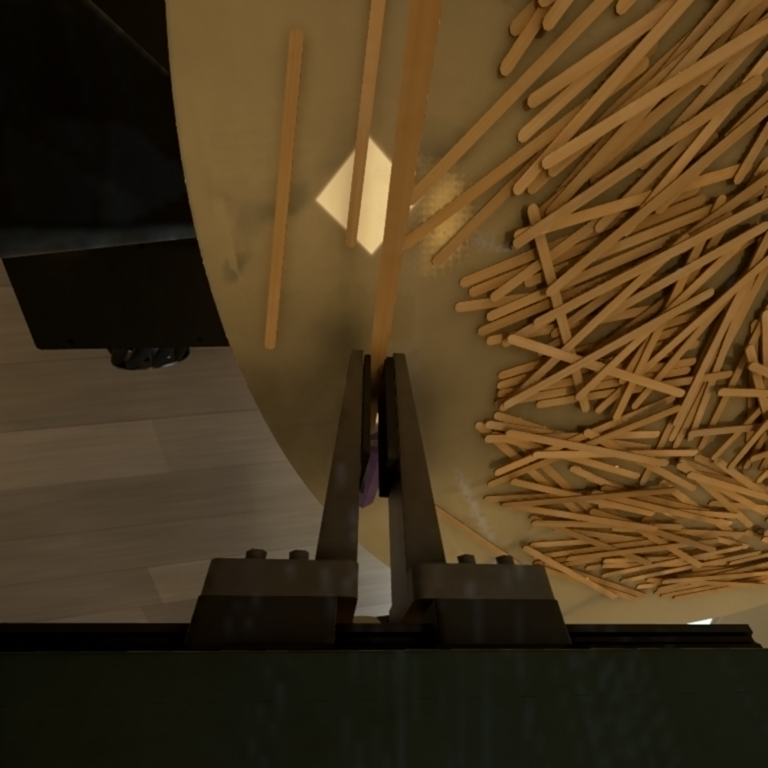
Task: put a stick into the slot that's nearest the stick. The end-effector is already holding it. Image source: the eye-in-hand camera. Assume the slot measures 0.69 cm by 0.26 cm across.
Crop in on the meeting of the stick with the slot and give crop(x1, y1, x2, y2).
crop(320, 380, 420, 480)
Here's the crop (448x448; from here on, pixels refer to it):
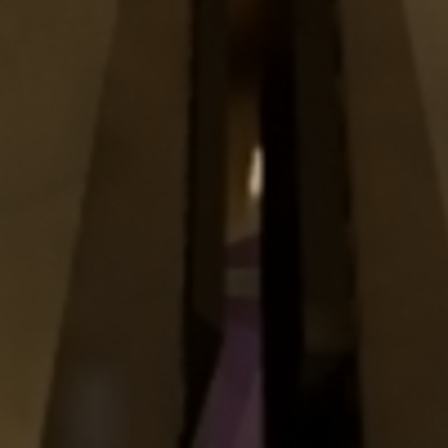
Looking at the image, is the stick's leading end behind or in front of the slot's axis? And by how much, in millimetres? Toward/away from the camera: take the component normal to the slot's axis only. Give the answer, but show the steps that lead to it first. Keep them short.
Leading end at (215, 221), slot at (263, 283)
Gap along the axis ≈ 11.0 mm
Pushed straight in, it lands at (197, 289)
Its miss has a component of 23.8 px toward the viewer
Scale that way ≈ 8.26 px/mm
Offset = 23.8 / 8.26 = 2.9 mm
Final answer: 2.9 mm in front
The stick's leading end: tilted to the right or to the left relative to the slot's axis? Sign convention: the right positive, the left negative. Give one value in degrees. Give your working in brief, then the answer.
Leading end at (215, 221)
20 mm back along its center line: (235, 76)
If it were straight, that would be at (252, 78)
The difference has a component of 17.1 px to the left
At about 11.81 px/mm, that's 17.1 / 11.81 = 1.4 mm
Its rear end leans asin(1.4 / 20) = 4° that way, so its leading end points to the right
Final answer: +4
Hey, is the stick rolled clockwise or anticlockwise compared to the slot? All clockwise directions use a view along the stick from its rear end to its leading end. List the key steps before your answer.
Across its leading end, its midline runs from (191, 216) to (238, 227)
Matched to the slot, that would run from (191, 221) to (239, 222)
So it's rolled about 15° clockwise
Final answer: Clockwise
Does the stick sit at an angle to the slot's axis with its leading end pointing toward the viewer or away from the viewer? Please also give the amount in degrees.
1° away
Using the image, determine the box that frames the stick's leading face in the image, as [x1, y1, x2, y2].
[190, 211, 240, 232]
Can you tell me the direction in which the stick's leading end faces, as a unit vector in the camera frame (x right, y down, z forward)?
[-0.12, 0.70, 0.70]
